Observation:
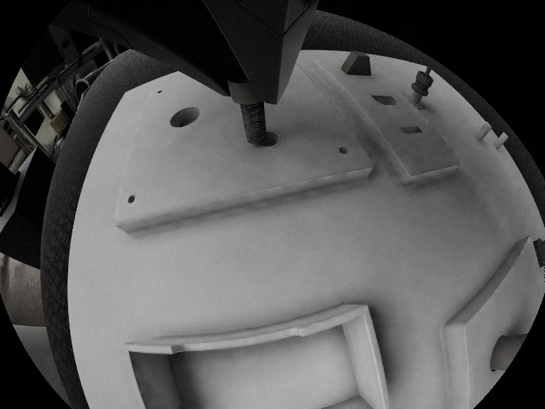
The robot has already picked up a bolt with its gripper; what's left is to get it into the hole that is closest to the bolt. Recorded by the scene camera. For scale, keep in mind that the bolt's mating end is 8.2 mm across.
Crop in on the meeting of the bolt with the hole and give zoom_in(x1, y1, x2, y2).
zoom_in(210, 60, 320, 170)
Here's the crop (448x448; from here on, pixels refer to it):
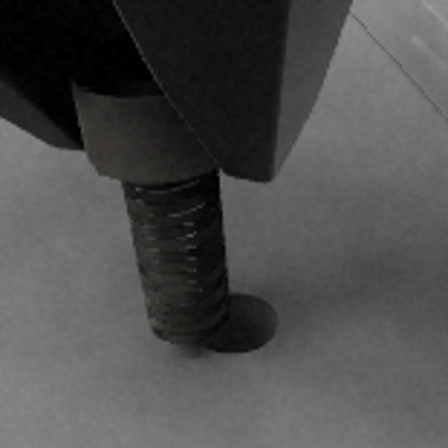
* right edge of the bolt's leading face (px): x=231, y=310
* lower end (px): x=189, y=315
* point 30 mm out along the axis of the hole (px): x=217, y=53
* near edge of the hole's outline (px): x=237, y=352
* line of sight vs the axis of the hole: 47 degrees
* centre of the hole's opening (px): x=234, y=321
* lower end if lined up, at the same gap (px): x=233, y=303
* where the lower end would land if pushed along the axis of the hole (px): x=191, y=333
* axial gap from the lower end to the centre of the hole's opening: 3 mm
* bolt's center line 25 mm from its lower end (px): x=158, y=93

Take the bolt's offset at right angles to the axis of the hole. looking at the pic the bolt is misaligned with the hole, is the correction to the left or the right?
to the right

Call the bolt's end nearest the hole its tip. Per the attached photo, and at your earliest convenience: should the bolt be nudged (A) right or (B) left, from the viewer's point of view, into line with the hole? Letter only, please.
A
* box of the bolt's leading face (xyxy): [148, 287, 231, 345]
